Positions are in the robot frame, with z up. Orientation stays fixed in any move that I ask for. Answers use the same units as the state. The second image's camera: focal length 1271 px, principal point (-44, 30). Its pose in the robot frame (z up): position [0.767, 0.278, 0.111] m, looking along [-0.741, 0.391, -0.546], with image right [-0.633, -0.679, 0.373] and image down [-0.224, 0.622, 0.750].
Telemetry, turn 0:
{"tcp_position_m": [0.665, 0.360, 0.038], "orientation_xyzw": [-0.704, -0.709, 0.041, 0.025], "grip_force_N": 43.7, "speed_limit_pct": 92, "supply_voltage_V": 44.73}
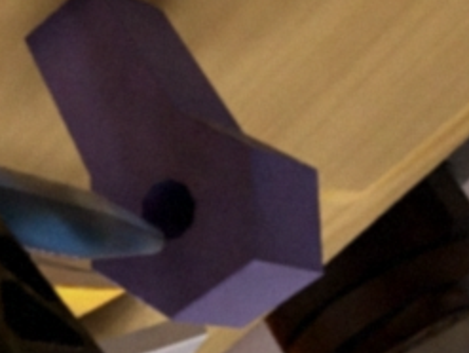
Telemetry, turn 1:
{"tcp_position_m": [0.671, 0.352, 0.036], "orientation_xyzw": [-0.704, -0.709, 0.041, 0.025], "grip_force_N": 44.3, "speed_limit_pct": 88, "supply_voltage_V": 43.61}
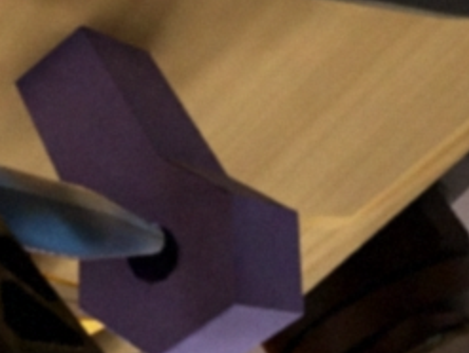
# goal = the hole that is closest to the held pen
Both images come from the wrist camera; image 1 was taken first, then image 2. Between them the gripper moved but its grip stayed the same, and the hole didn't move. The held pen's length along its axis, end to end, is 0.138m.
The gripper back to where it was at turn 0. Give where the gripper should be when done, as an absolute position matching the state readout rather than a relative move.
[0.665, 0.360, 0.038]
